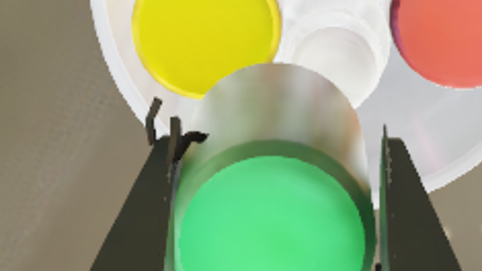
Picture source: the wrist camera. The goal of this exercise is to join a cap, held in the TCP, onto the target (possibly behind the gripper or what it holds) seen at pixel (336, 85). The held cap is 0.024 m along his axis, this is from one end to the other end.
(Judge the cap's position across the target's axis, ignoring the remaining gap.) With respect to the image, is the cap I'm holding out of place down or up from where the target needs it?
up
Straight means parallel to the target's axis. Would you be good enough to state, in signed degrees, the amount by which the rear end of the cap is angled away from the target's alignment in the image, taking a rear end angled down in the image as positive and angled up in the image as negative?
+3.2°
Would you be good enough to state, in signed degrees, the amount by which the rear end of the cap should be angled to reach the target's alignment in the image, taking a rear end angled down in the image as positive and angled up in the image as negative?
-3.2°
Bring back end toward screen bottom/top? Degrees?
Toward screen top, 3.2°
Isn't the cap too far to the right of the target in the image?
No
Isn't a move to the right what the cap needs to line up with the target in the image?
Yes
